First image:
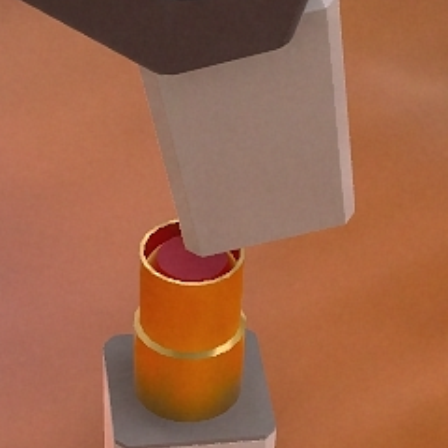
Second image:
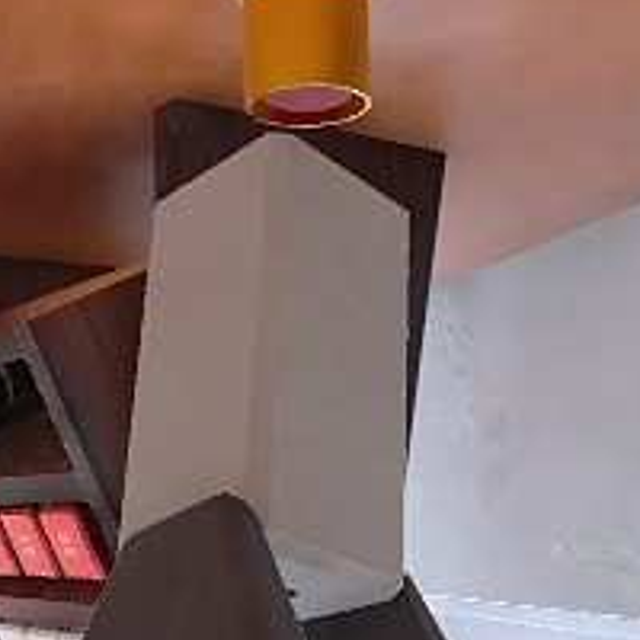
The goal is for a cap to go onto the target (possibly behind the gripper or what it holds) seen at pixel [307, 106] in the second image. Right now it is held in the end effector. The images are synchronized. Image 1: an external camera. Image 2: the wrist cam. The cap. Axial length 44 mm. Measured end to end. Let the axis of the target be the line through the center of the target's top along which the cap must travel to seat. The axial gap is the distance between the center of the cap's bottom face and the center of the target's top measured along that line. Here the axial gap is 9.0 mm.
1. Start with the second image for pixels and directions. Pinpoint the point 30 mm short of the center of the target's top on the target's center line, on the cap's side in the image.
(316, 394)
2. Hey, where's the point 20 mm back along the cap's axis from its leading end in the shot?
(271, 374)
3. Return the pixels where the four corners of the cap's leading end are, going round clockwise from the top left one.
(146, 209), (279, 125), (418, 218), (283, 286)
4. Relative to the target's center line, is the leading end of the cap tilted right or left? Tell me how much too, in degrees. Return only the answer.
4 deg right
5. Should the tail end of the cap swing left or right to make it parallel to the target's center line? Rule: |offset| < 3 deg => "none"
right
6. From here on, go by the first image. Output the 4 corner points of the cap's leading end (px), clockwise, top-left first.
(156, 119), (319, 84), (358, 221), (188, 260)
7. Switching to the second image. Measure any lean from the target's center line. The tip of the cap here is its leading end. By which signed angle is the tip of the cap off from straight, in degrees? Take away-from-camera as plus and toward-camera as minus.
+21°
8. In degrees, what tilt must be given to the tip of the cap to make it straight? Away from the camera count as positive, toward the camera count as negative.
-21°
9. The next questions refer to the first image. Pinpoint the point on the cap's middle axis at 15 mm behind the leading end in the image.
(244, 101)
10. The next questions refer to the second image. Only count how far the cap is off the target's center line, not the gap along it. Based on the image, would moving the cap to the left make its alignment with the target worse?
Yes
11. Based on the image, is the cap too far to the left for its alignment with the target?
Yes
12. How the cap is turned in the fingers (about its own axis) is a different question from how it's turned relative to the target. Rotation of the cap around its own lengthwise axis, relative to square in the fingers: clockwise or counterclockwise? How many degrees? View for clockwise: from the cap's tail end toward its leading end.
3 deg counterclockwise
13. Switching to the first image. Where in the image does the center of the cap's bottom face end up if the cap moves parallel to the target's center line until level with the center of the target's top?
(252, 225)
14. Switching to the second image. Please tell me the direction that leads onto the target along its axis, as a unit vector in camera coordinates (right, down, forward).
[-0.03, -1.00, 0.04]
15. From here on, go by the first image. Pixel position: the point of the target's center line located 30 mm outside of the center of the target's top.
(198, 50)
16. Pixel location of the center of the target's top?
(192, 250)
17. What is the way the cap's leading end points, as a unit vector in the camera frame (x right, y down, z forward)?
[0.01, 0.49, 0.87]
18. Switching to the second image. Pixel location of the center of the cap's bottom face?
(281, 214)
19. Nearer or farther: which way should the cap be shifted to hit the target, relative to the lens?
Nearer
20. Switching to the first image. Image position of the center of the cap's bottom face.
(255, 169)
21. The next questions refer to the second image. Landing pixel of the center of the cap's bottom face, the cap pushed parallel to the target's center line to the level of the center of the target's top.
(279, 134)
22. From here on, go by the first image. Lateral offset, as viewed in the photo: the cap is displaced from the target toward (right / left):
Right
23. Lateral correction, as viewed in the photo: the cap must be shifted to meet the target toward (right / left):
Left
